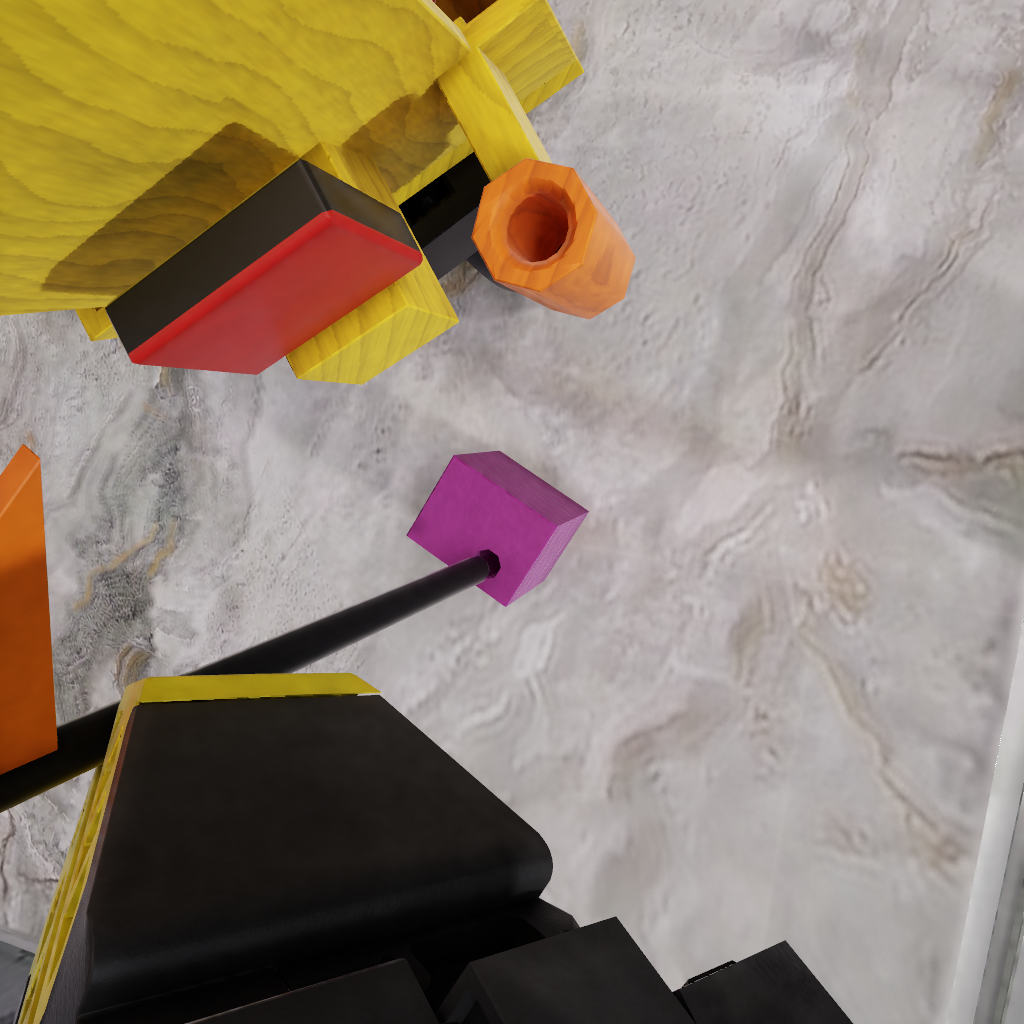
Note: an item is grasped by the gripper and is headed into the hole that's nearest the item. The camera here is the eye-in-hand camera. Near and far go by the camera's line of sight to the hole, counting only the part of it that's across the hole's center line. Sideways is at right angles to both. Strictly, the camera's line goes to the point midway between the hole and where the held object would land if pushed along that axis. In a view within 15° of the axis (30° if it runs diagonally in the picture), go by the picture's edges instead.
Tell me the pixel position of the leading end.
(479, 568)
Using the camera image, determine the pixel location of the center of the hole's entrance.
(486, 564)
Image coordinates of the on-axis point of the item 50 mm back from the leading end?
(392, 606)
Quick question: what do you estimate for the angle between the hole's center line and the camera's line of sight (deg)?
21 degrees
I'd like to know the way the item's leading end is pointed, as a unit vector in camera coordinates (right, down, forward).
[0.41, -0.14, 0.90]
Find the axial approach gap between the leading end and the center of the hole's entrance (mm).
11 mm
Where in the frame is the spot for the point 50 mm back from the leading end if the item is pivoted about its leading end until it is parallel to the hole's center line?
(413, 600)
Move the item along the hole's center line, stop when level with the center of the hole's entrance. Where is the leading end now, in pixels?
(490, 562)
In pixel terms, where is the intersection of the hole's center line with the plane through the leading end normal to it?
(474, 570)
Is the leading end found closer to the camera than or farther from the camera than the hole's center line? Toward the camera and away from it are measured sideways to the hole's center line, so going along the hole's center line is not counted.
Closer
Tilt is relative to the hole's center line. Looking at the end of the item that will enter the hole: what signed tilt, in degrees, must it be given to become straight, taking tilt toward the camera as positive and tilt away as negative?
-8°
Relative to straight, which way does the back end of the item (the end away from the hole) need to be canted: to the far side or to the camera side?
Camera side
